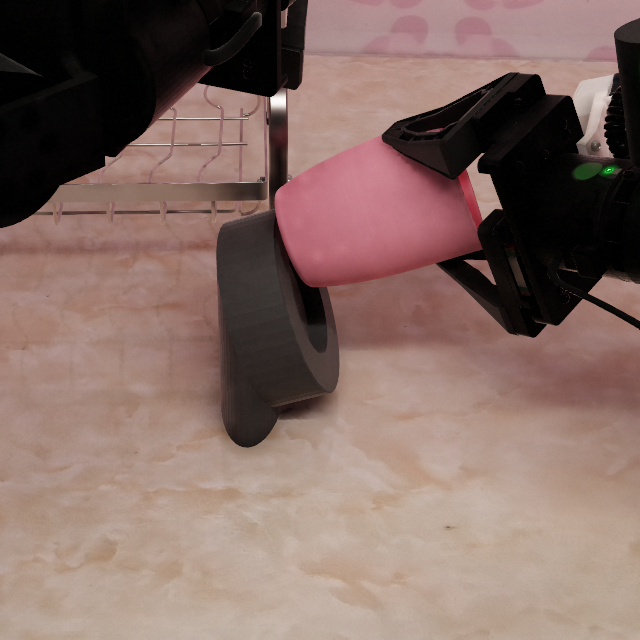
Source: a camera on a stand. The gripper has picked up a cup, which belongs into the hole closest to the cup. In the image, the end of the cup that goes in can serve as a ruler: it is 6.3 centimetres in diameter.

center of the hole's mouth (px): [308, 299]
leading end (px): [291, 239]
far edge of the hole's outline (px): [320, 294]
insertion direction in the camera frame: [-0.94, 0.24, 0.23]
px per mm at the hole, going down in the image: 1.7
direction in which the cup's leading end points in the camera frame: [-0.93, 0.31, 0.19]
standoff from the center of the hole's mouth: 3.6 mm
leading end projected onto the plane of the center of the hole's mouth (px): [285, 241]
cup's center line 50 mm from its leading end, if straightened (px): [376, 216]
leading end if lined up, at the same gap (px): [314, 297]

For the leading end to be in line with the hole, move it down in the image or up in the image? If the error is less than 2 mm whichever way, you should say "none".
down

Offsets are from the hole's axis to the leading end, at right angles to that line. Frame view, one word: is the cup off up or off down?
up

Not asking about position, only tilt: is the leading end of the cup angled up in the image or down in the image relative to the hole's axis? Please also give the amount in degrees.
down, 4 degrees

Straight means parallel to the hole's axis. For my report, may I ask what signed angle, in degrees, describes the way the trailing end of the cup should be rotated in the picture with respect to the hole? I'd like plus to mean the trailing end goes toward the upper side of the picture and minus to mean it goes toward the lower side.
-4°

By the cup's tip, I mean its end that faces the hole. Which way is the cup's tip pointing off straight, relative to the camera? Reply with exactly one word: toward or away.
toward

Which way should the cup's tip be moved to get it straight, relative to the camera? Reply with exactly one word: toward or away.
away

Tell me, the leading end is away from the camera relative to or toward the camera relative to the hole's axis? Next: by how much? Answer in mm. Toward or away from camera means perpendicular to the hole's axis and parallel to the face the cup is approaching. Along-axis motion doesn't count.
Can't tell exactly from this view: probably between 26.0 mm toward and 15.0 mm toward. I'd look again from closer, or from another side.
